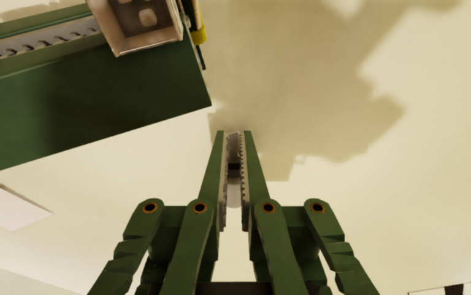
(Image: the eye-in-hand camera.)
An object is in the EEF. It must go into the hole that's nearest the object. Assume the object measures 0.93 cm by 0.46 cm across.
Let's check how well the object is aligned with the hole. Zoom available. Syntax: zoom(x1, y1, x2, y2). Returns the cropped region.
zoom(190, 90, 290, 190)
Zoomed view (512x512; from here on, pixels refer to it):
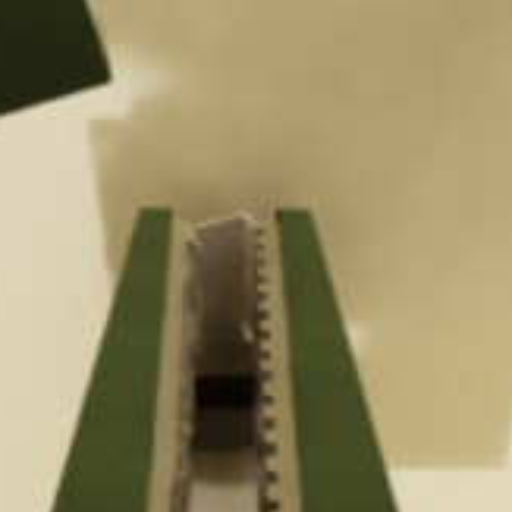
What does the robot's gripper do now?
Swing the object's rear end 2° left, pivoting on its leading end. Twist it 24° clockwise, as seen from its rear end. Move the object 8.2 mm to the near side. Then slide it straight in.
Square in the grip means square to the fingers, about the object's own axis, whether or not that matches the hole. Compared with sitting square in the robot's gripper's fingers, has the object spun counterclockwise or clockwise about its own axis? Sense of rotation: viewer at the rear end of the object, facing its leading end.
Counterclockwise
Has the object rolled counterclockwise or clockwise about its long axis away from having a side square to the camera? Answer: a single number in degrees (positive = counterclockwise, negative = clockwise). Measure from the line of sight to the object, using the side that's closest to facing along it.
23
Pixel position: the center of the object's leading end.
(222, 336)
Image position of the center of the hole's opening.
(219, 392)
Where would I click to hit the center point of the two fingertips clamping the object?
(225, 293)
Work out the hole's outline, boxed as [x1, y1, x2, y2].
[178, 374, 260, 410]
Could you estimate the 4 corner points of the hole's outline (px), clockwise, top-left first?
(180, 376), (259, 374), (260, 408), (178, 410)
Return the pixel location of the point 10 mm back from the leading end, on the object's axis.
(222, 283)
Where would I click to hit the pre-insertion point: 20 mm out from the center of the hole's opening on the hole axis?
(214, 285)
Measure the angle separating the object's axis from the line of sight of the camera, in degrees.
49
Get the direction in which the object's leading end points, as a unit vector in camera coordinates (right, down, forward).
[-0.01, 0.77, 0.63]
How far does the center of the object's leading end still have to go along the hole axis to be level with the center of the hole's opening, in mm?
3.3 mm
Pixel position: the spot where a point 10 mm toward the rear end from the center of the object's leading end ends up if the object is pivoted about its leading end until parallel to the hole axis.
(219, 284)
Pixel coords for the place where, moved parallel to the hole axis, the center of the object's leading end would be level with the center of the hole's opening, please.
(222, 352)
